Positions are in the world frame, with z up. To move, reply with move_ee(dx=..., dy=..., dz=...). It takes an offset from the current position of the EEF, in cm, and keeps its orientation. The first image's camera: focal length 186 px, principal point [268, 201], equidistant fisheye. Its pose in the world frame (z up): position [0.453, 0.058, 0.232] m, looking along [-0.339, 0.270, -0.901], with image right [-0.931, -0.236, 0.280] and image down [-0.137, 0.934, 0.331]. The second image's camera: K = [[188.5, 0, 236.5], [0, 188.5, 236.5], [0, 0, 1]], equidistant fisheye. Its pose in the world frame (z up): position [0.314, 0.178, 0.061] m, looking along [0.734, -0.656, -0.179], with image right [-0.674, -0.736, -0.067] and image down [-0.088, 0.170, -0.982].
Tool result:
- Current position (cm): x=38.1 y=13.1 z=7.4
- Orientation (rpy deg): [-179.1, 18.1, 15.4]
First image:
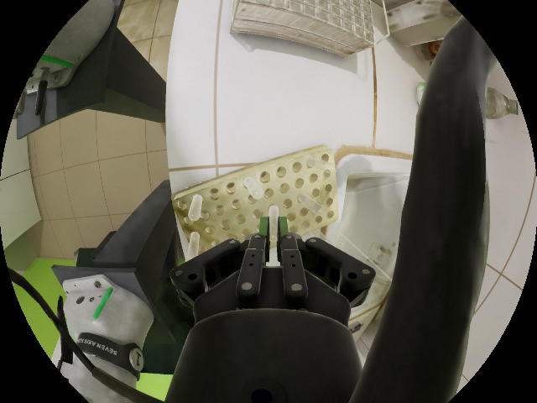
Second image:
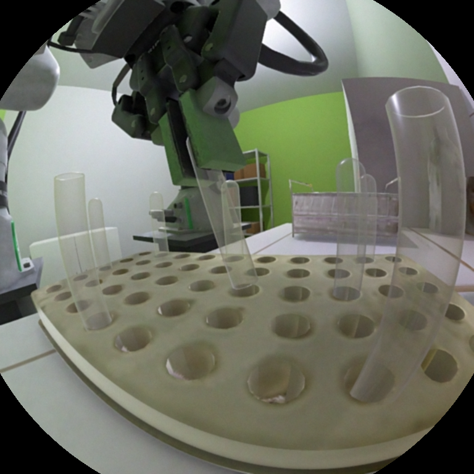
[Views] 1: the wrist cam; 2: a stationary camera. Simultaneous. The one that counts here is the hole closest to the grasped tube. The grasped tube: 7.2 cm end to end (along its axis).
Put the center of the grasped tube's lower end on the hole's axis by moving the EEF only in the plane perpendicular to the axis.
move_ee(dx=0.0, dy=0.0, dz=0.0)
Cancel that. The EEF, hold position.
move_ee(dx=0.0, dy=0.0, dz=0.0)
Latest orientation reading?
[-179.1, 18.1, 15.4]
